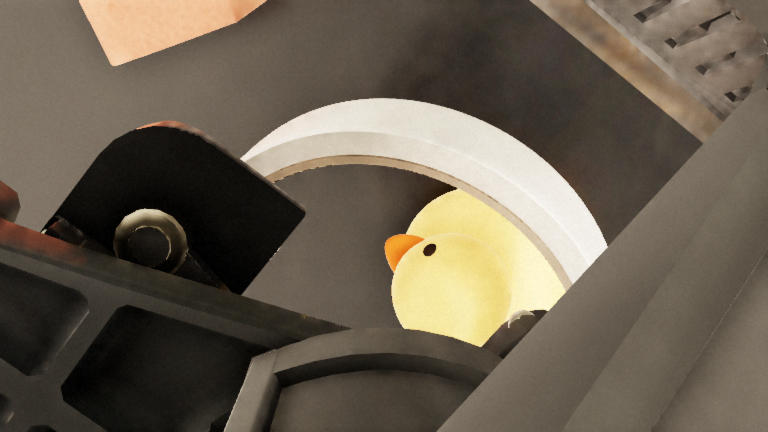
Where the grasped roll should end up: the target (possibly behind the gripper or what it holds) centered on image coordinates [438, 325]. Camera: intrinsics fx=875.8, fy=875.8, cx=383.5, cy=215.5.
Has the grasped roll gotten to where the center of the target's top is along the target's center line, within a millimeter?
no
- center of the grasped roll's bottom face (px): (401, 299)
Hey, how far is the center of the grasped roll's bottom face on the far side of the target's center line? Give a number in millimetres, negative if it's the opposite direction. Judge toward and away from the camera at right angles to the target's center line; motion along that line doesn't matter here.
-7.9
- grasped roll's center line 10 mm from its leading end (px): (390, 324)
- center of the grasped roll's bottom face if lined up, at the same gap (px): (430, 344)
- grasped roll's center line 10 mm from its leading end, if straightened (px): (389, 324)
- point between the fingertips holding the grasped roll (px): (362, 333)
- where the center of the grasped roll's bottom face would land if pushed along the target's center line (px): (410, 281)
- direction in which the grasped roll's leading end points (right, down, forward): [0.26, -0.43, 0.87]
